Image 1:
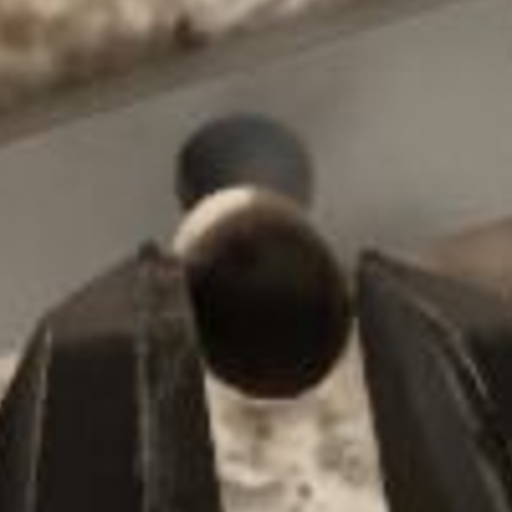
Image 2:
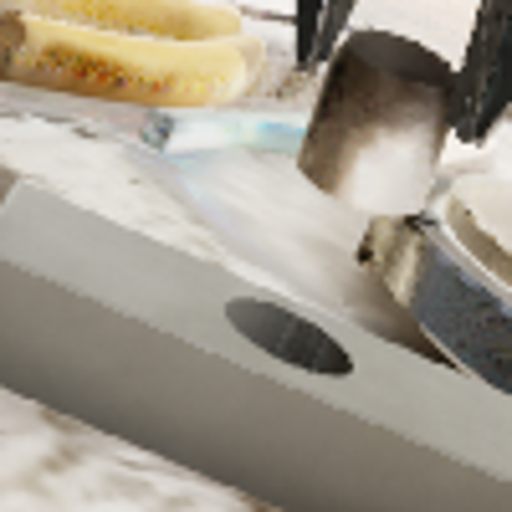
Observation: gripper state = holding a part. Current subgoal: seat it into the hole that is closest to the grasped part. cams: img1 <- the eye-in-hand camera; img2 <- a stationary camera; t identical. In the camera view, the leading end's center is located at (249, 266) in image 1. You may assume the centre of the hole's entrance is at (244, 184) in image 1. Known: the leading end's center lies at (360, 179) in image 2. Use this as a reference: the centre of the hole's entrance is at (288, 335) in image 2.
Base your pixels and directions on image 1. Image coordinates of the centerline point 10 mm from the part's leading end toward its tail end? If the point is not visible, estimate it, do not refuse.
(258, 295)

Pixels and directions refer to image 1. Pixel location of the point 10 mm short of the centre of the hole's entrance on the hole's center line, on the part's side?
(246, 216)

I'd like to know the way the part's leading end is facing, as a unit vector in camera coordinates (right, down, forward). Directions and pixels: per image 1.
[0.02, -0.14, 0.99]

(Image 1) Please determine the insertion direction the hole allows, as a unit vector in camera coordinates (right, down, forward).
[0.08, -0.31, 0.95]

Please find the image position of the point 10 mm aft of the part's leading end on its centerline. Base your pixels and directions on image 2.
(386, 105)

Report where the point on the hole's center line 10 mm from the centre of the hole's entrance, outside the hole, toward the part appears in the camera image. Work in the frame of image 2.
(322, 262)

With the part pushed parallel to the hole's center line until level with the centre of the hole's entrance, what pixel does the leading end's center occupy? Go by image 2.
(288, 333)

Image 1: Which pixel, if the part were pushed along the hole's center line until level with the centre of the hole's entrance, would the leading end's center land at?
(246, 190)

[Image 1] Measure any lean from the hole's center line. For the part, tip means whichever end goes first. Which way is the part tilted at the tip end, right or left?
Left

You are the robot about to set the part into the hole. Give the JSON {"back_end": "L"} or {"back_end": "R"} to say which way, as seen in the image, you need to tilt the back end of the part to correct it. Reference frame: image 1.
{"back_end": "L"}

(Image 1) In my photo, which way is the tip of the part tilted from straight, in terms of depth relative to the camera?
Away from the camera

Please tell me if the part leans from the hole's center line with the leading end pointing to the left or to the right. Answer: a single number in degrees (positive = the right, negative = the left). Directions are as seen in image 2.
5

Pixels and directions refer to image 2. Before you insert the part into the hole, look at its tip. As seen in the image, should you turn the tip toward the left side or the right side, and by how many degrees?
The left side, 5 degrees
